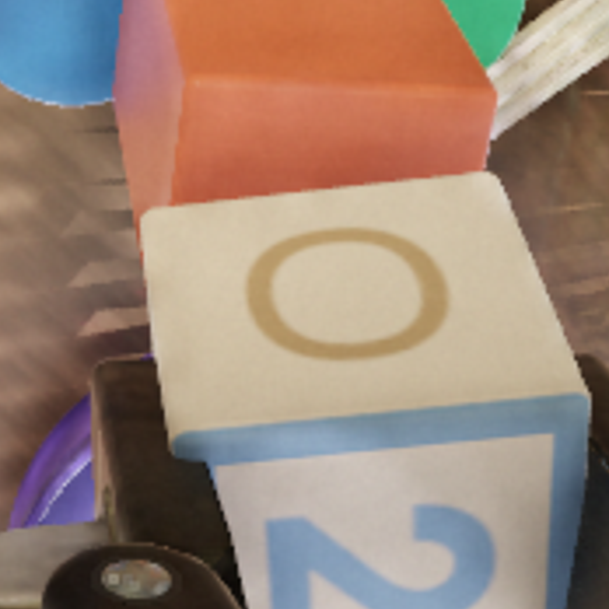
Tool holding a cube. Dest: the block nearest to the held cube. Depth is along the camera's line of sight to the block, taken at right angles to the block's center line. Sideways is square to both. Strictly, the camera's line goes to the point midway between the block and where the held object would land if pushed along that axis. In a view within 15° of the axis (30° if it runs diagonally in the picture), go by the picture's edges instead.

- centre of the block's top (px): [322, 223]
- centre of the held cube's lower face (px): [321, 323]
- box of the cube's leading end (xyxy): [137, 163, 497, 466]
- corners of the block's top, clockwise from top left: [185, 74], [505, 90], [449, 362], [152, 347]
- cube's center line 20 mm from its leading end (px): [360, 475]
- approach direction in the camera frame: [0.02, -0.46, 0.89]
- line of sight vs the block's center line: 30 degrees
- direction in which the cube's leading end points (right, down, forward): [0.02, -0.56, 0.83]
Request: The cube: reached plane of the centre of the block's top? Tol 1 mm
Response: no
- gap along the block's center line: 14.9 mm
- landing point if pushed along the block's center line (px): [295, 243]
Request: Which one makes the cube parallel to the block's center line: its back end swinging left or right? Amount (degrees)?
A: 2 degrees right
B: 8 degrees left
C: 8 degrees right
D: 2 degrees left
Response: A
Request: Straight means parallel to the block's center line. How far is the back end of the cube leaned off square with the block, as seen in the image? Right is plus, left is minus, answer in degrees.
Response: -2°
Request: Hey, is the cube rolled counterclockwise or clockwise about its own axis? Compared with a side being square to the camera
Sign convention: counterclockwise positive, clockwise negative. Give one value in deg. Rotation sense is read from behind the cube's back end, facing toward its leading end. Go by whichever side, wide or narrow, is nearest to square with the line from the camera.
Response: -9
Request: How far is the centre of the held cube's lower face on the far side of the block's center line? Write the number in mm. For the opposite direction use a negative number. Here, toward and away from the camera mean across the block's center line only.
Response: 1.2
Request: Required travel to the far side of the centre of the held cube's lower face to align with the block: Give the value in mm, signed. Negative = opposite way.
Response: -1.2
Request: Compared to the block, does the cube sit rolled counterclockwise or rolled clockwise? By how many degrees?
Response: 11 degrees counterclockwise
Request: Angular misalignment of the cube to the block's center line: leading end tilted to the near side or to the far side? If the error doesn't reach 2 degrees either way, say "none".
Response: near side
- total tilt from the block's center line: 7 degrees
